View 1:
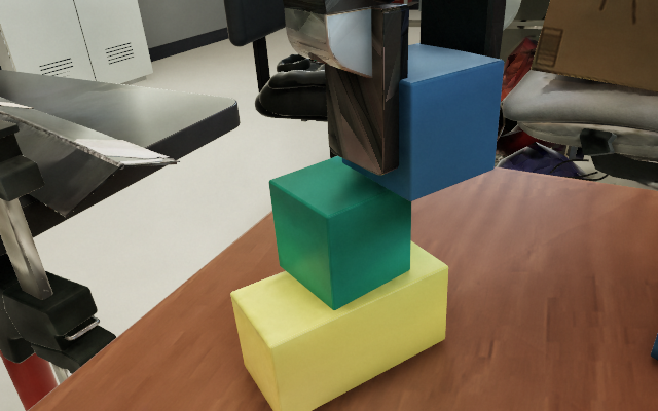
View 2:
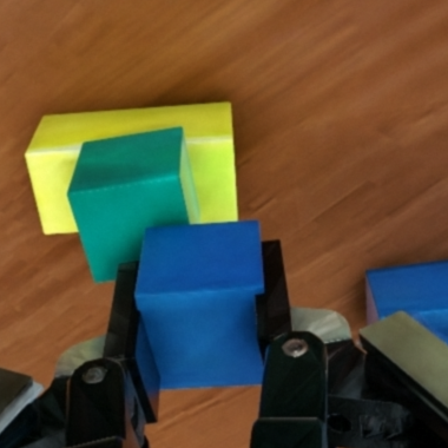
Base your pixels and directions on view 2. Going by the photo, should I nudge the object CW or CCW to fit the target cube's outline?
Nudge it 5° CCW.
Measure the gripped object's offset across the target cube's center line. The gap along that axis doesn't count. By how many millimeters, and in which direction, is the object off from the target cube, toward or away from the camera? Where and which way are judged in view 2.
8 mm away from the camera
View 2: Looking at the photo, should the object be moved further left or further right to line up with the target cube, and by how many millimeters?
Further left, 20 mm
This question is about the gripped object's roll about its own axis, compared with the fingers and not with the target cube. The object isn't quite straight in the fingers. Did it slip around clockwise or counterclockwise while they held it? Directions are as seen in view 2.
It slipped around clockwise, 6 degrees.
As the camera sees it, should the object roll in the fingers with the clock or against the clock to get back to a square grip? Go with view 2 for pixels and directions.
against the clock
